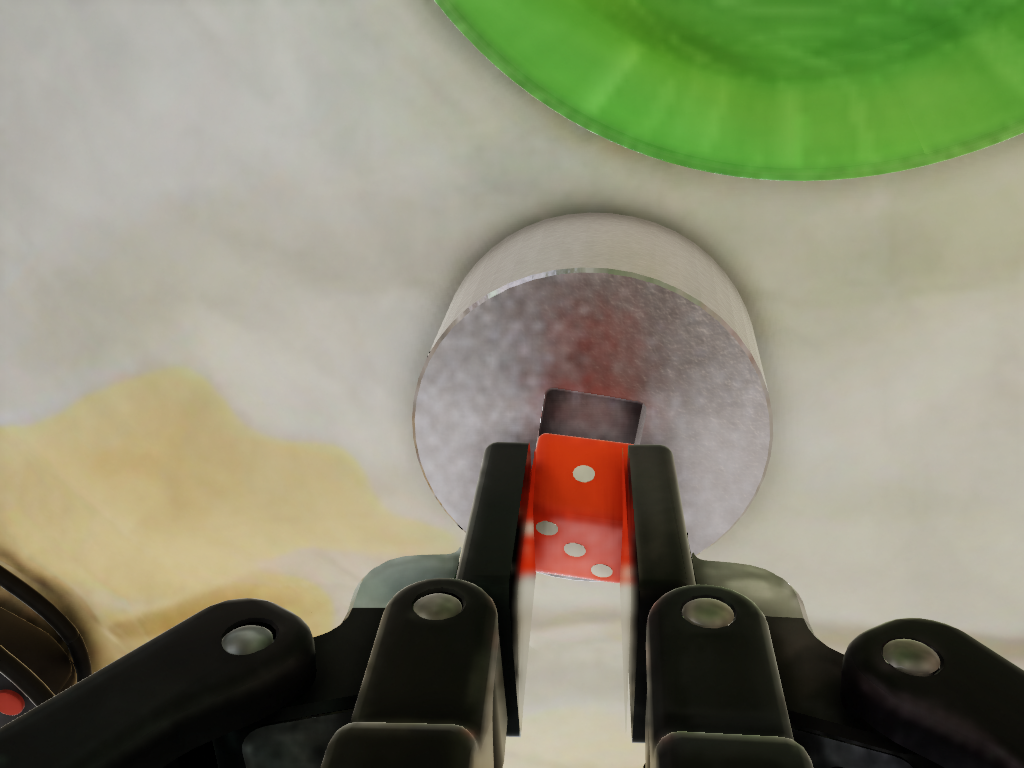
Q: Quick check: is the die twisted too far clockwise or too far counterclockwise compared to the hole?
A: counterclockwise

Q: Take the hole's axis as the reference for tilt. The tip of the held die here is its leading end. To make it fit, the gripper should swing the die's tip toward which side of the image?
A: Left

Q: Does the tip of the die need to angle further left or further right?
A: Further left

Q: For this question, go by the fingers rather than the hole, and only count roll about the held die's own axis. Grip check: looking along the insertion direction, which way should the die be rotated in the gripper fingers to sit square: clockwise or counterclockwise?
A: Counterclockwise

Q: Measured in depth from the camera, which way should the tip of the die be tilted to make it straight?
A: Away from the camera
